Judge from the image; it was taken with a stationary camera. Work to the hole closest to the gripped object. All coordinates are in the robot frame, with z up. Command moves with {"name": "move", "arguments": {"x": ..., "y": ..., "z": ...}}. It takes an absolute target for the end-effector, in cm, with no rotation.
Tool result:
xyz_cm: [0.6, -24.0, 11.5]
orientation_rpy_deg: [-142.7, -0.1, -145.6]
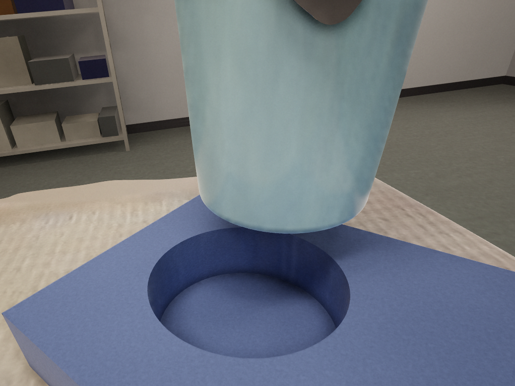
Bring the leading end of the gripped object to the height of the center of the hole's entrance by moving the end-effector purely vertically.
{"name": "move", "arguments": {"x": 0.6, "y": -24.0, "z": 9.5}}
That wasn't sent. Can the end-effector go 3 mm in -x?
{"name": "move", "arguments": {"x": 0.3, "y": -24.0, "z": 11.5}}
